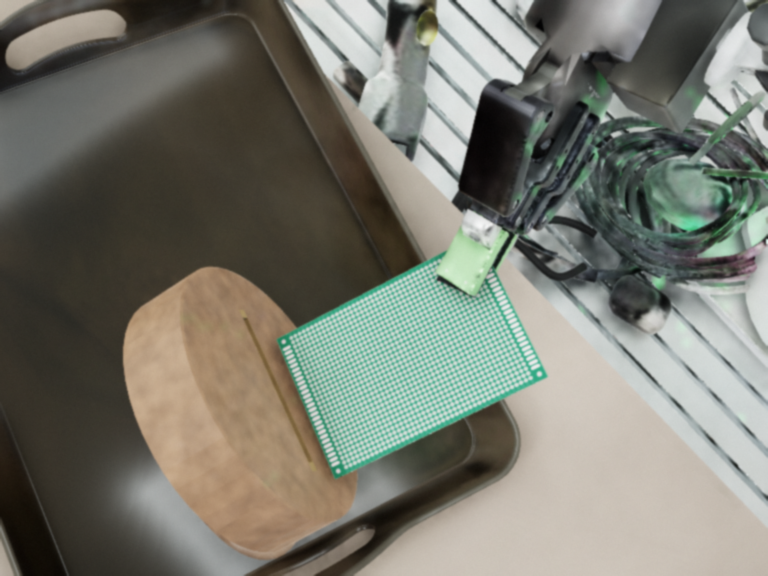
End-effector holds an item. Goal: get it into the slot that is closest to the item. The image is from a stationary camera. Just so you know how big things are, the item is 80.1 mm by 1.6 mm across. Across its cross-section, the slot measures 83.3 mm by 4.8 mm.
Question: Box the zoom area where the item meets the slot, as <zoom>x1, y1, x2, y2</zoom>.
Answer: <zoom>90, 106, 560, 576</zoom>
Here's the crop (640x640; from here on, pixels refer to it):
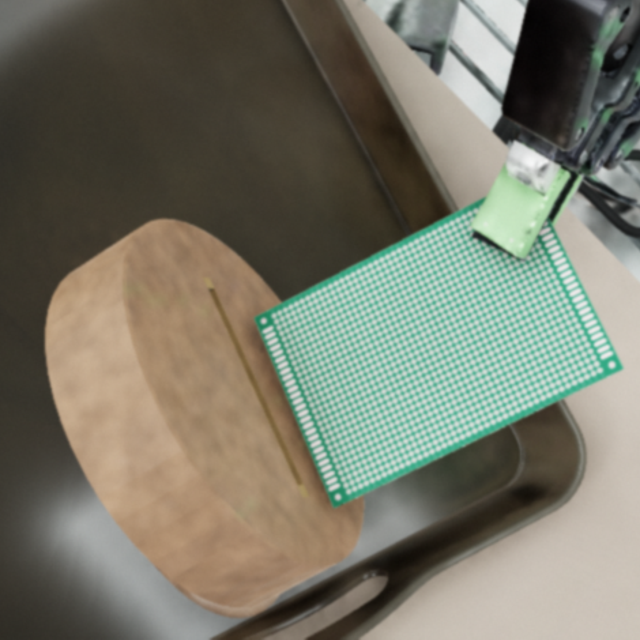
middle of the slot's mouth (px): [254, 384]
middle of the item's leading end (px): [293, 411]
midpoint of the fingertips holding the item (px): [502, 245]
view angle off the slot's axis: 66°
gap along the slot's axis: 3.8 mm
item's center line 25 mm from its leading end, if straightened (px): [346, 380]
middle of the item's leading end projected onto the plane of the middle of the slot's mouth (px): [285, 415]

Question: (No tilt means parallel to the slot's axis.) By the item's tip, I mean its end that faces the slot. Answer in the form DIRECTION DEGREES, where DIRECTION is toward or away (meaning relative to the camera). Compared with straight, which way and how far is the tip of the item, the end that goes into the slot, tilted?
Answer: toward 5

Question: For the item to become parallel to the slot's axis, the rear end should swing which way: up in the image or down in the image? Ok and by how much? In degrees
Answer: 3° up

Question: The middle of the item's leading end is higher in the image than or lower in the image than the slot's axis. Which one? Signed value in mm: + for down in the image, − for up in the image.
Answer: 16.1

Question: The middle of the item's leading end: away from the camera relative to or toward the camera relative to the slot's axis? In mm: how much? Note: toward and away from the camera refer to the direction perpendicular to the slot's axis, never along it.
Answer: 10.3 mm away

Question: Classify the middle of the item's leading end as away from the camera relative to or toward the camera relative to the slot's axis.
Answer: away

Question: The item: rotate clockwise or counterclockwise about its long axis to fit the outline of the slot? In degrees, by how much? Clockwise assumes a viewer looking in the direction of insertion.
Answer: 0°
